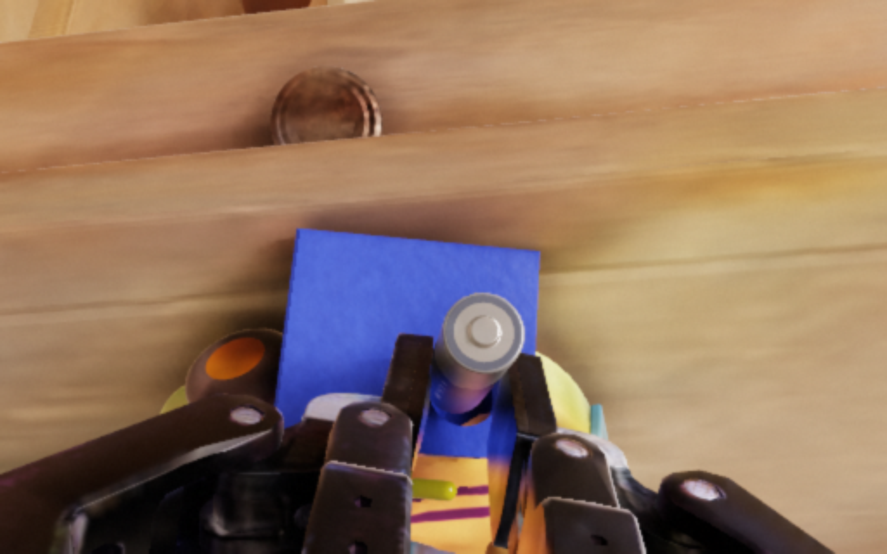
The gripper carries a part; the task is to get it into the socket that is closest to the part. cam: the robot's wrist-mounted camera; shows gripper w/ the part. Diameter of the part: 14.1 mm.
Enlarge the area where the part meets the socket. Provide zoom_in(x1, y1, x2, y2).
zoom_in(380, 290, 560, 470)
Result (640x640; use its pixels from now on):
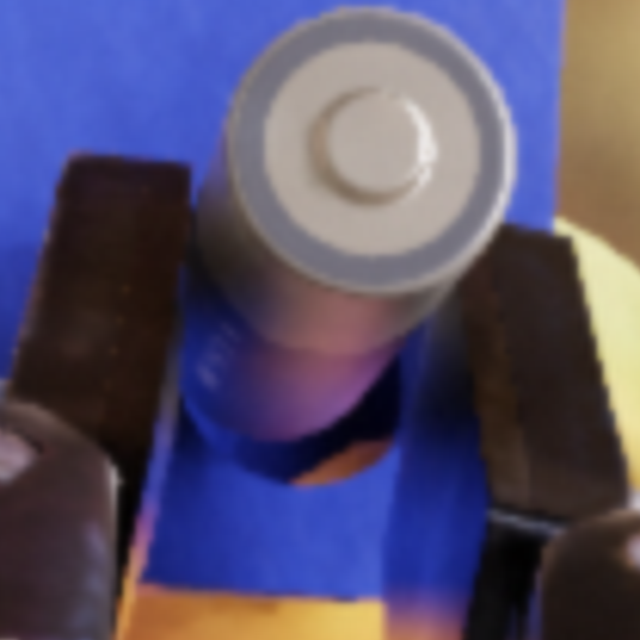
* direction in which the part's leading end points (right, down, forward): [-0.08, 0.29, 0.95]
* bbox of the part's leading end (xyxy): [158, 216, 381, 440]
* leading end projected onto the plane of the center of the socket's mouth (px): (268, 331)
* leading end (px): (270, 327)
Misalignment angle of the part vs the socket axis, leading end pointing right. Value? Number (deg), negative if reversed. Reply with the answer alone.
0
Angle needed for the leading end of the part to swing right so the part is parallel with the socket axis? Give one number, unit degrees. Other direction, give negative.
0
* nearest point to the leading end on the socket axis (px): (305, 352)
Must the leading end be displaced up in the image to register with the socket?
no
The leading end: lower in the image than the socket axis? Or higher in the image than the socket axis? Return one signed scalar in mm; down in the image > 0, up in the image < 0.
-2
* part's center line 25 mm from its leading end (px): (314, 248)
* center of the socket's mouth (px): (303, 356)
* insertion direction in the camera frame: [-0.08, 0.28, 0.96]
